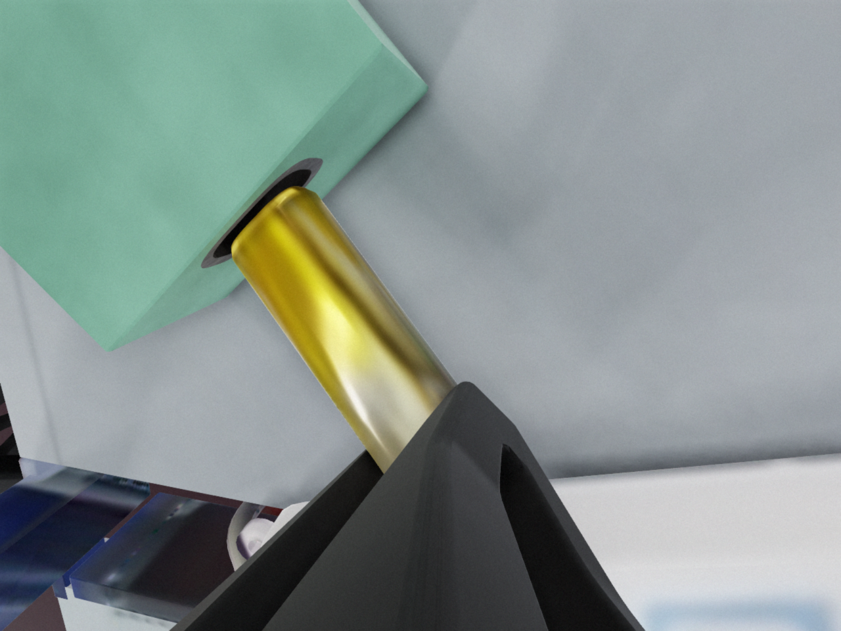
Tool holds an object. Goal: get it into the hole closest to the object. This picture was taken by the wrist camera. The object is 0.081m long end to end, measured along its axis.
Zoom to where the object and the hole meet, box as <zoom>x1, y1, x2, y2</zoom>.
<zoom>90, 50, 540, 500</zoom>
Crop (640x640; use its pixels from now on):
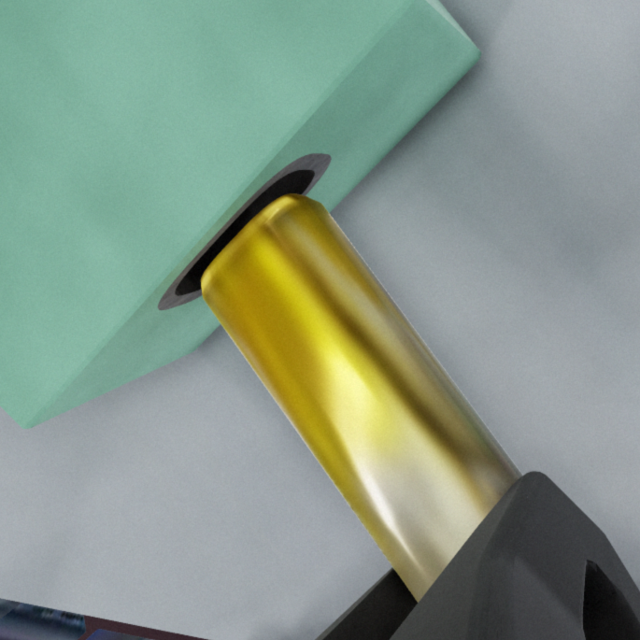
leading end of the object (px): (252, 238)
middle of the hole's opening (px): (245, 234)
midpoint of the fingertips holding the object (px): (496, 549)
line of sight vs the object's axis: 64.7°
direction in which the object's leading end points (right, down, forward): [-0.59, -0.80, 0.10]
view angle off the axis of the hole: 75.6°
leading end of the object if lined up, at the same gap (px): (250, 240)
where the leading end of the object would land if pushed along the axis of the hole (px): (247, 232)

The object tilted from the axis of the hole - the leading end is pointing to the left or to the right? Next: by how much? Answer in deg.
right, 5.9°

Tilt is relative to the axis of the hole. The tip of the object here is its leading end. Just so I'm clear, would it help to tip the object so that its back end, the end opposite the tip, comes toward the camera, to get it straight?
No

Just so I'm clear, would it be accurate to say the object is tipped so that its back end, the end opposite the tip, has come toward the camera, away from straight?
Yes

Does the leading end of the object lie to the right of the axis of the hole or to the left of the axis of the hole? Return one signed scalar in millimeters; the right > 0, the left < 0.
0.3
